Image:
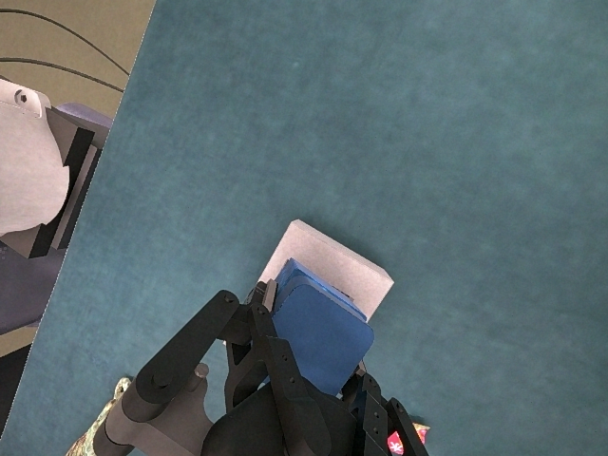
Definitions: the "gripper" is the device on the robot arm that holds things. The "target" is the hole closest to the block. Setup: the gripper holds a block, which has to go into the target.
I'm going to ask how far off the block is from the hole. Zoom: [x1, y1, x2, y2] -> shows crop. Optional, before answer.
[180, 200, 380, 400]
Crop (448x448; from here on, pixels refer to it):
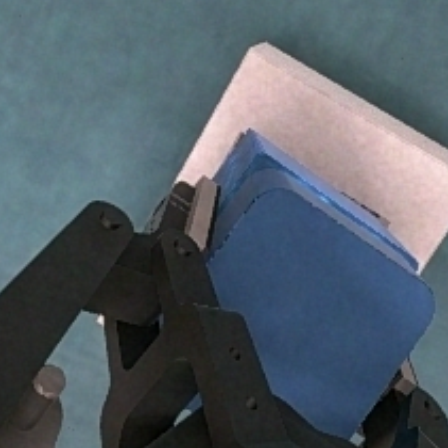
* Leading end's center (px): (266, 244)
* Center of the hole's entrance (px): (272, 246)
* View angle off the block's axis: 24°
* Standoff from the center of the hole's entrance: 15.7 mm
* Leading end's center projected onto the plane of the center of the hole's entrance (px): (272, 226)
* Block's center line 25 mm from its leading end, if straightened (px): (254, 279)
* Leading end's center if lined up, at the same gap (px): (266, 265)

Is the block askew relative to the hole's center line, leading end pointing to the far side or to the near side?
Far side

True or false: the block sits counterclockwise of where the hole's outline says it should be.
False.

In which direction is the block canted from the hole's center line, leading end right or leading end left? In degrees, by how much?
15° left

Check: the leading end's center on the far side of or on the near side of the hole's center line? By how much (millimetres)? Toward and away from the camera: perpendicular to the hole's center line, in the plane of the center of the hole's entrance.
7.8 mm to the near side

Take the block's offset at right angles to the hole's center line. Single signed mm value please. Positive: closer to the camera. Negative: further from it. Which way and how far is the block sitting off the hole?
7.8
